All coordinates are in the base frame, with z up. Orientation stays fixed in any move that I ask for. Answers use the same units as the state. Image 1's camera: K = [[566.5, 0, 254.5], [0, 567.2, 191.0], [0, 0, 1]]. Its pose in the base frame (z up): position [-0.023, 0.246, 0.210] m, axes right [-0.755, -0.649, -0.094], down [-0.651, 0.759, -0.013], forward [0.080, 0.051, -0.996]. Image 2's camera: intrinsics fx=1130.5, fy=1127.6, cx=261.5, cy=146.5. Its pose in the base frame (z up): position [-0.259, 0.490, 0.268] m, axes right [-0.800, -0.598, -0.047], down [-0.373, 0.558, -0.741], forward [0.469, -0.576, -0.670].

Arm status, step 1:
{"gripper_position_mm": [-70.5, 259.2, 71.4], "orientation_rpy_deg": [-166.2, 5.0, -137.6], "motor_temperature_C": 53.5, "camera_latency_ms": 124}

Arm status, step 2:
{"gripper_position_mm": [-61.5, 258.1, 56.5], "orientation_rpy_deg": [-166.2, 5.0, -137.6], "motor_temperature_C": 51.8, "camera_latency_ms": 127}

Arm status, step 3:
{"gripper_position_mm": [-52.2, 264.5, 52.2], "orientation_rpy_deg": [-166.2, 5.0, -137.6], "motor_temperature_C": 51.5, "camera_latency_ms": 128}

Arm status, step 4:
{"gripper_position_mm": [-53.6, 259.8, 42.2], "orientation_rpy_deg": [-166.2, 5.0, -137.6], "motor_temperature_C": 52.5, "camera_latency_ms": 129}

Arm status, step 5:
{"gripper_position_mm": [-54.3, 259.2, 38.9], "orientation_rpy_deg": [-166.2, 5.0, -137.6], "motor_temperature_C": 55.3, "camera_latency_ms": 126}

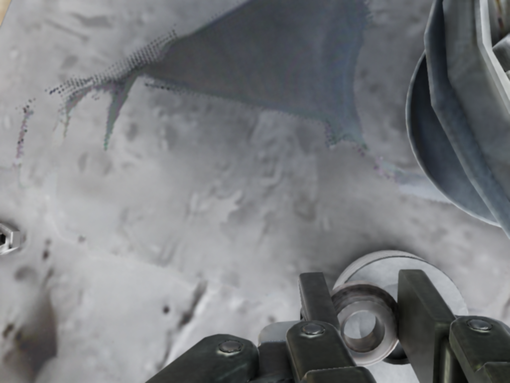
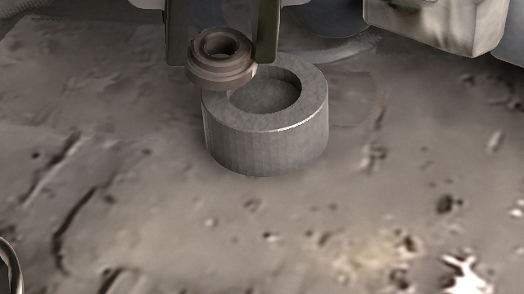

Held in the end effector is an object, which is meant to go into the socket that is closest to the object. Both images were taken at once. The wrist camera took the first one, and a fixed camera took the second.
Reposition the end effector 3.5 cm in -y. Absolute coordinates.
[-54.3, 224.2, 38.9]
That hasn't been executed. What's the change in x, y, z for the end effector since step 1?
[16.2, 0.0, -32.5]
